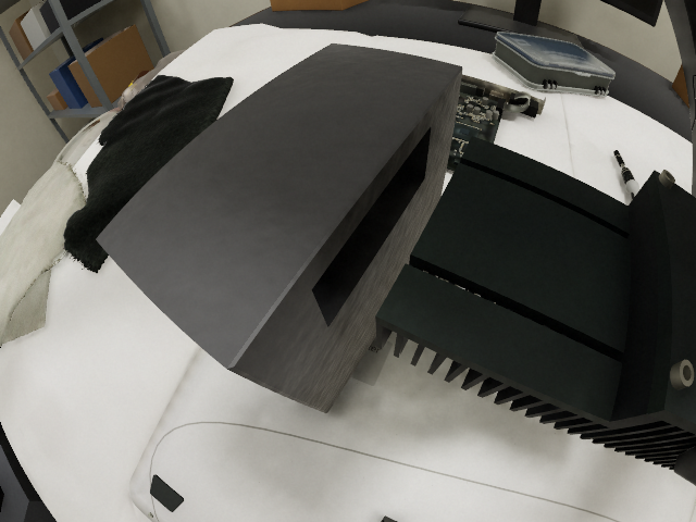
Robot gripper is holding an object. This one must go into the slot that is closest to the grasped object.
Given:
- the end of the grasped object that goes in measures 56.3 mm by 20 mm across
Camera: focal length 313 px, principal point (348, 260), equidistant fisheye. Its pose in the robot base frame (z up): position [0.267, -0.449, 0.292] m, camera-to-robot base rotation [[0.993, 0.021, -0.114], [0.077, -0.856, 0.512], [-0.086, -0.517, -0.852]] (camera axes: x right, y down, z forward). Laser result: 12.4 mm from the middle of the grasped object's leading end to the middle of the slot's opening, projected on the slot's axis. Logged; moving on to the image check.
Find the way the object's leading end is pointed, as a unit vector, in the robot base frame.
[-0.90, 0.44, -0.01]
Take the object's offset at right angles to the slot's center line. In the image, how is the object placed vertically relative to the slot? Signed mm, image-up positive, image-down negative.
+1.3 mm
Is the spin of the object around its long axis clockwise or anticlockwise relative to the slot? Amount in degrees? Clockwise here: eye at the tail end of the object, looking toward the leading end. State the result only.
0 degrees
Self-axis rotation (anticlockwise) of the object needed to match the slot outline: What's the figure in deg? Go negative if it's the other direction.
0
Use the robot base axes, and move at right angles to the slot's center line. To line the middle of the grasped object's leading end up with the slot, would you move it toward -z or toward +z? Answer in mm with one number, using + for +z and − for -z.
-1.6
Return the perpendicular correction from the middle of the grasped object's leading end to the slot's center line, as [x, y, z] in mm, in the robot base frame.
[-0.2, -0.4, -1.6]
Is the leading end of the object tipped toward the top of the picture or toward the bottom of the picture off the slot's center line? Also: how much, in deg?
1 degree down
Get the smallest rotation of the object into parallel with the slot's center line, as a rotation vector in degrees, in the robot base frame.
[0, 0, -1]
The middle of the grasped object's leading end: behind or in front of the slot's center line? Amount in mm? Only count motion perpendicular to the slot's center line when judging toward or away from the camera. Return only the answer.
1.0 mm in front
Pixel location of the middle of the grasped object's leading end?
(432, 231)
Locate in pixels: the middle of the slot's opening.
(385, 217)
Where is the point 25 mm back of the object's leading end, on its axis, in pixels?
(528, 273)
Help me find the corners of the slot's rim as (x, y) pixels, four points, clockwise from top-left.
(431, 125), (424, 178), (328, 327), (311, 289)
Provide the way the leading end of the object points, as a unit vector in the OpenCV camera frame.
[-0.86, -0.39, 0.34]
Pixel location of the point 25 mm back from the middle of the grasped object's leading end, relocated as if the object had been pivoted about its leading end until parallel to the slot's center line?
(527, 275)
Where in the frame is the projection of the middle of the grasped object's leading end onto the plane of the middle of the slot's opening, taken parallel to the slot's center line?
(385, 212)
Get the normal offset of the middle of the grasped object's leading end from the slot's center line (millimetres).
1.7
